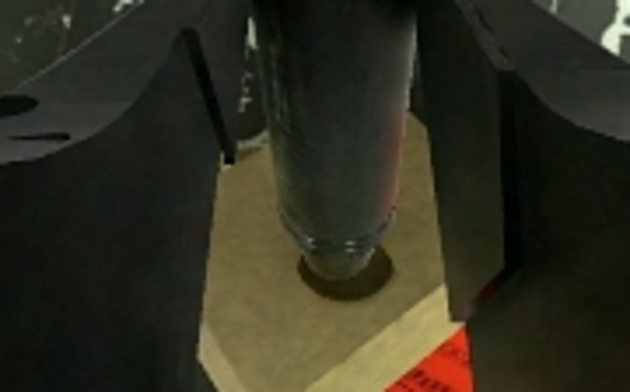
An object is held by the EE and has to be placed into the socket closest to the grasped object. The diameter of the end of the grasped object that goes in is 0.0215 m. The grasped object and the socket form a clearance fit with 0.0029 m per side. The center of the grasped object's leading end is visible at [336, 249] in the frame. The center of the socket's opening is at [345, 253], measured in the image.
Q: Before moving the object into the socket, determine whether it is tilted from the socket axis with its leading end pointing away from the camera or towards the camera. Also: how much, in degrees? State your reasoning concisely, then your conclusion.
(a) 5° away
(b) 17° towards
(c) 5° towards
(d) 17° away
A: If it were straight, the object would be seen about 33° from end-on
It's seen about 28° from end-on
Its rear end leans 33 - 28 = 5° towards the camera, so its leading end points away from the camera
Answer: a
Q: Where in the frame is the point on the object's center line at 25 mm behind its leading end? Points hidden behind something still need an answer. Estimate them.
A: [336, 199]
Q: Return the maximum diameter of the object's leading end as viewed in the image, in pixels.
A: 67
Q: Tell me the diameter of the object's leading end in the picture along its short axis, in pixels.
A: 64
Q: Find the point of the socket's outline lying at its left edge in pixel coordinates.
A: [294, 253]
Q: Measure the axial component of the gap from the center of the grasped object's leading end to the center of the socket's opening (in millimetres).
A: 1.6
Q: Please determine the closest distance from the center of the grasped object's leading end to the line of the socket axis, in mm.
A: 2.3
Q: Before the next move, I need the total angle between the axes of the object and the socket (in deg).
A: 5
